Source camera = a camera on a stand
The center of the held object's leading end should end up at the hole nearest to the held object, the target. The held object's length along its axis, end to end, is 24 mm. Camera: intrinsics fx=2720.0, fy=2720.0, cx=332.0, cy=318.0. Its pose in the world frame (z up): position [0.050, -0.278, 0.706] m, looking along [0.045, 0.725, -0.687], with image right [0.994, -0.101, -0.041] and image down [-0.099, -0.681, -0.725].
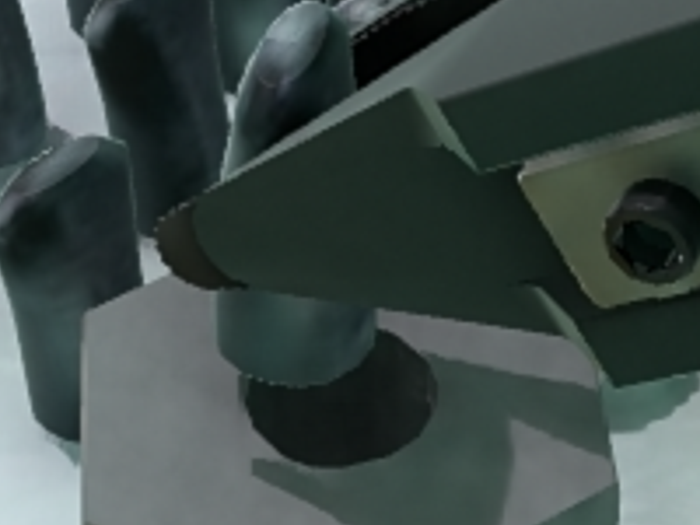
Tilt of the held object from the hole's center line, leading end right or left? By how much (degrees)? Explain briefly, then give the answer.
Leading end at (295, 335)
20 mm back along its center line: (294, 101)
If it were straight, that would be at (279, 108)
The difference has a component of 15.6 px right
At about 15.77 px/mm, that's 15.6 / 15.77 = 1.0 mm
Its tail end leans asin(1.0 / 20) = 3° that way, so its leading end points left
Final answer: left, 3°
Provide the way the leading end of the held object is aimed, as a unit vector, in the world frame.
[-0.05, -0.03, -1.00]
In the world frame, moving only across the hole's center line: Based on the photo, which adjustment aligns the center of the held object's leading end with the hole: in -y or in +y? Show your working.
Move right ≈ 2.9 mm, along [1.00, -0.05, 0.00]
Move away from the camera ≈ -3.2 mm, along [0.05, 1.00, 0.00]
y: 2.9 × -0.05 + -3.2 × 1.0 = -3.3 mm
Final answer: -y
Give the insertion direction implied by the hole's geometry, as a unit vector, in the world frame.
[0.00, 0.00, -1.00]
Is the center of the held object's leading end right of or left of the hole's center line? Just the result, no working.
left
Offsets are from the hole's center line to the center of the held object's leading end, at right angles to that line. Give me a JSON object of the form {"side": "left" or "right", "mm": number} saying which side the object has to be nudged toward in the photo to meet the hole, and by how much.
{"side": "right", "mm": 2.9}
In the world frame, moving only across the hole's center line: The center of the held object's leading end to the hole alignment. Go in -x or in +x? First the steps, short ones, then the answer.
Move right ≈ 2.9 mm, along [1.00, -0.05, 0.00]
Move away from the camera ≈ -3.2 mm, along [0.05, 1.00, 0.00]
x: 2.9 × 1.0 + -3.2 × 0.05 = 2.7 mm
Final answer: +x
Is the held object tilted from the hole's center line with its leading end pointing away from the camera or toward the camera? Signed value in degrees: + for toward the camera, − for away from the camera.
2
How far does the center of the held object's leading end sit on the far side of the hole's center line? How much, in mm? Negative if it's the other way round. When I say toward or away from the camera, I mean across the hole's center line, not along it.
3.2
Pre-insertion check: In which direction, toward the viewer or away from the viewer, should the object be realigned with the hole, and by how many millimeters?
Toward the viewer, 3.2 mm
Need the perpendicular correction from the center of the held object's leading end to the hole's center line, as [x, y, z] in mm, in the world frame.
[2.7, -3.4, 0.0]
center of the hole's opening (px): (340, 394)
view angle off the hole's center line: 45°
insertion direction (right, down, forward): [0.04, 0.73, 0.69]
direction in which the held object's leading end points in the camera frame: [-0.01, 0.75, 0.66]
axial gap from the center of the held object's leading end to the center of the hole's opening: 2.7 mm
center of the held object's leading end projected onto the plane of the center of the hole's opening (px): (297, 364)
